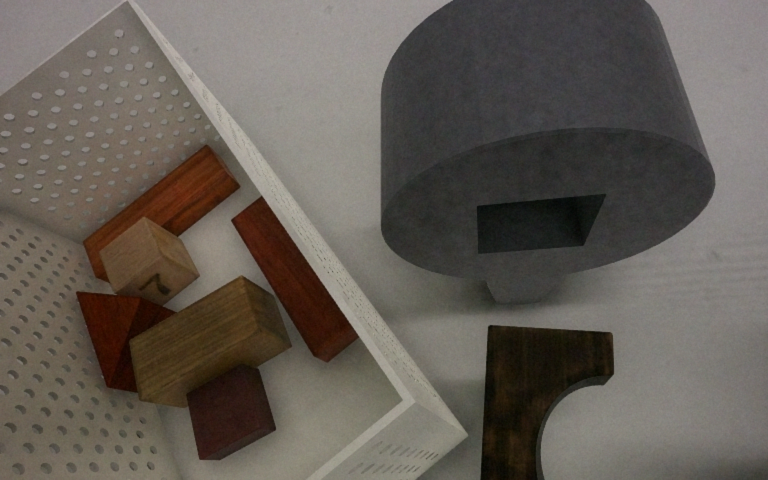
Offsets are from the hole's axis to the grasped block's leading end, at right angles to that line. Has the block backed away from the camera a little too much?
Yes
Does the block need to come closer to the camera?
Yes.
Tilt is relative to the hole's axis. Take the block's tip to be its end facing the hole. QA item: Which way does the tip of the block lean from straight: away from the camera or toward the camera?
The tip leans 3.3° toward the camera.
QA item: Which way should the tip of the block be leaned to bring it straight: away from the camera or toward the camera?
The tip should be leaned 3.3° away from the camera.
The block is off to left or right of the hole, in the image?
Left
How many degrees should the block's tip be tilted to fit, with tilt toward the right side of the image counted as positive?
-8.7°
